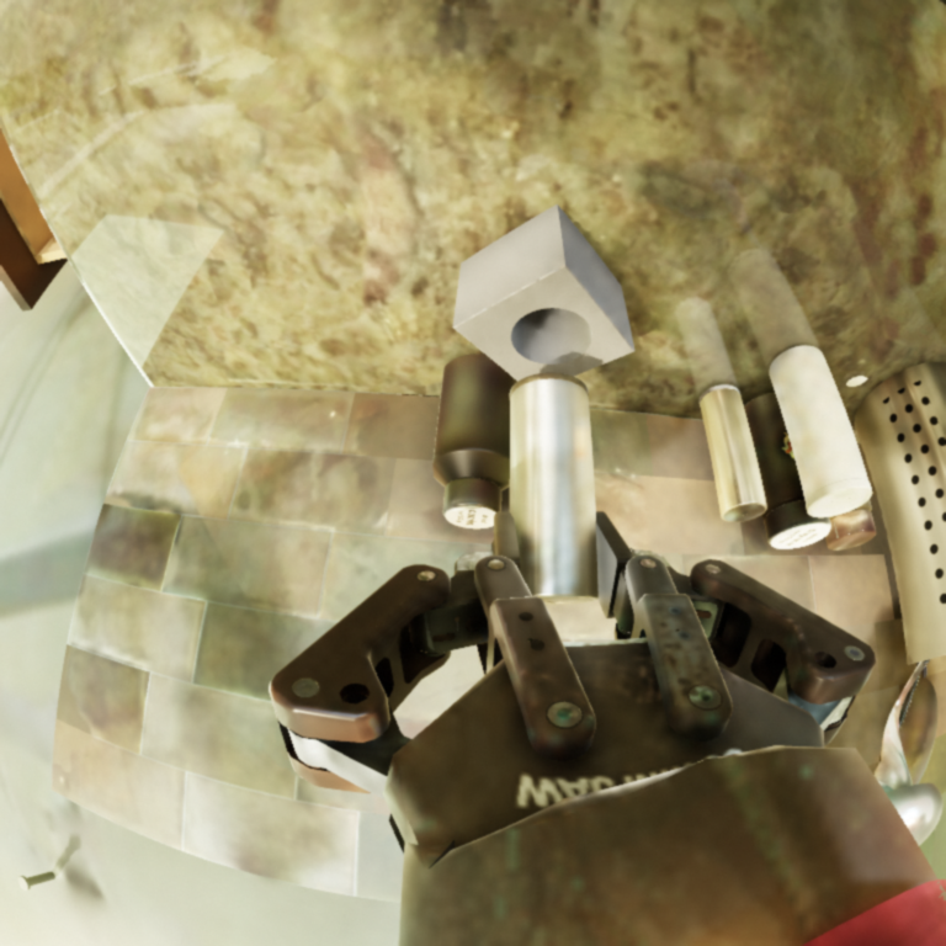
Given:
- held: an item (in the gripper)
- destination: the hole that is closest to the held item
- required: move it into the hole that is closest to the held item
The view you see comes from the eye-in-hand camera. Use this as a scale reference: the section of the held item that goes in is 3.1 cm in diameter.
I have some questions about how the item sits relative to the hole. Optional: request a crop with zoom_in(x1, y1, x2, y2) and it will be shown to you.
zoom_in(300, 160, 800, 660)
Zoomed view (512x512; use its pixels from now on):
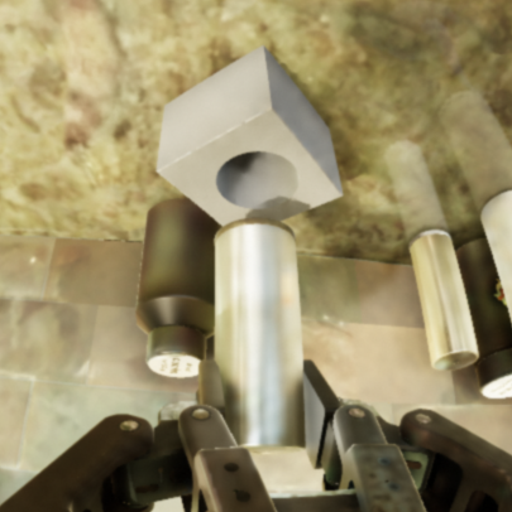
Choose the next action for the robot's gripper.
Tilt the item's rear end 7 deg nearer to the camera, pivoting on its leading end. Move the item 2 mm to the right and 10 mm nearer to the camera. Then push it straight in.
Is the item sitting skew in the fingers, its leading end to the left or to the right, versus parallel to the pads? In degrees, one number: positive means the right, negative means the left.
1
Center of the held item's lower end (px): [254, 238]
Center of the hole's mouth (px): [257, 181]
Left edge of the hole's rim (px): [216, 183]
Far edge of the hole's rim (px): [258, 208]
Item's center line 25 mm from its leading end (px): [257, 298]
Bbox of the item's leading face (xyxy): [214, 216, 294, 258]
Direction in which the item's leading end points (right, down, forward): [0.03, -0.93, 0.36]
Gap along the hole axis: 21 mm
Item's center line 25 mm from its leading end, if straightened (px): [256, 294]
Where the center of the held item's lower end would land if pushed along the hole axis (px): [253, 199]
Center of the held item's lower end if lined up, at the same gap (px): [259, 222]
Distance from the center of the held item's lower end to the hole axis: 10 mm
